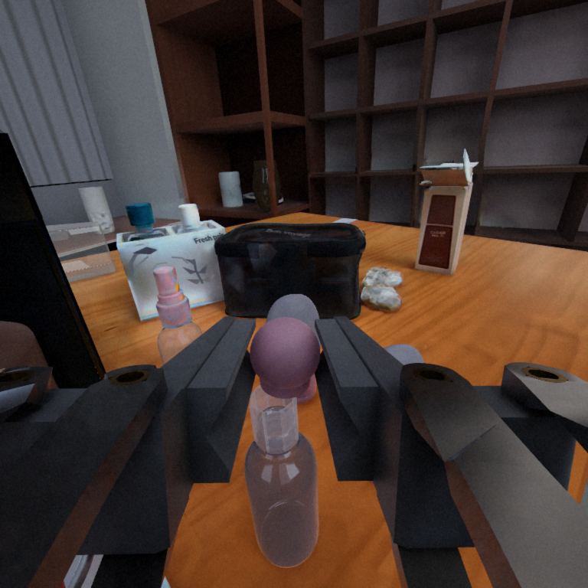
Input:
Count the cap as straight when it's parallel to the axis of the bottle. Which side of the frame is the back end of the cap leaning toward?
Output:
Right

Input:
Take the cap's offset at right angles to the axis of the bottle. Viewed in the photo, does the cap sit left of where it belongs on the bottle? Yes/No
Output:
No

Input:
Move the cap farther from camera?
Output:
No

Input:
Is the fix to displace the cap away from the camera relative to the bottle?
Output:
No

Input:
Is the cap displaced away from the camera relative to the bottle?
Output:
Yes
